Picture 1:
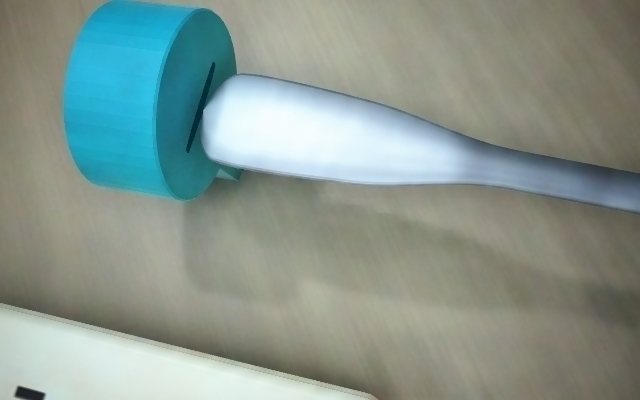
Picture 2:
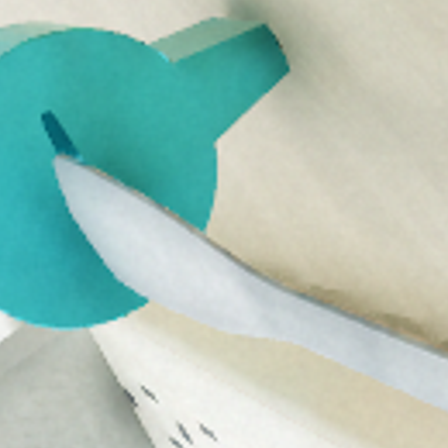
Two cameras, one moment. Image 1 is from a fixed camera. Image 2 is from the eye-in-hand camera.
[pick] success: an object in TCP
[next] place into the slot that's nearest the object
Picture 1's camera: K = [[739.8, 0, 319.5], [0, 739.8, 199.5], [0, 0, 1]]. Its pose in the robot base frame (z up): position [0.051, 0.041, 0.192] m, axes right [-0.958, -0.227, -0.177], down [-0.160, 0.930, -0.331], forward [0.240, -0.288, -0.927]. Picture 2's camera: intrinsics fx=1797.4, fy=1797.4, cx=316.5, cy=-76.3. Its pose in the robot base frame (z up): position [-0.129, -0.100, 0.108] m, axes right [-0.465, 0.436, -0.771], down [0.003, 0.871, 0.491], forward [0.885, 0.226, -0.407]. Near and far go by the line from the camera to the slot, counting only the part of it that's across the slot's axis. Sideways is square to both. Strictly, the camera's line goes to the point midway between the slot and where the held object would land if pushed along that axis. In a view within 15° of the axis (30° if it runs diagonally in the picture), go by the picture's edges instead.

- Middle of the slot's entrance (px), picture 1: (201, 106)
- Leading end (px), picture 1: (204, 111)
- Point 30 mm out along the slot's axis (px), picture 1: (325, 124)
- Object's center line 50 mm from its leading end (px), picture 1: (421, 158)
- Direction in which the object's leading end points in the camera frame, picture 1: [-0.95, -0.23, 0.23]
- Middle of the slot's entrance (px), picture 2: (82, 178)
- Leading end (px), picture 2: (76, 210)
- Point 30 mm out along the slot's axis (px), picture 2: (161, 206)
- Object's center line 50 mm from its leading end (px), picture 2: (239, 280)
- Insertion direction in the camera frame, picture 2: [-0.47, 0.00, 0.89]
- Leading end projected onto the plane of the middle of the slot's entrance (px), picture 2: (69, 207)
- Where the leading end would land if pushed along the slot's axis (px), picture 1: (192, 109)
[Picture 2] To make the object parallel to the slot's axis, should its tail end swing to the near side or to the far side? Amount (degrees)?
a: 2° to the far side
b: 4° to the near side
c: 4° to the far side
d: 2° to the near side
b
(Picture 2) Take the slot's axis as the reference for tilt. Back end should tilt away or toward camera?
toward
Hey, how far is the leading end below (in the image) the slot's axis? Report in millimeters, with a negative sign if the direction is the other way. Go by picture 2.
4.6
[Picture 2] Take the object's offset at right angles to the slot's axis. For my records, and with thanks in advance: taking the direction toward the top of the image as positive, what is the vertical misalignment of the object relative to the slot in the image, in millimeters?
-4.6 mm
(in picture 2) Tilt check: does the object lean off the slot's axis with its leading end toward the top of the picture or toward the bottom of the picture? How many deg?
Up, 1°
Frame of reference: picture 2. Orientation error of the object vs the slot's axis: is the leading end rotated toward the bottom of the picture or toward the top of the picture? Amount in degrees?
Up, 1°
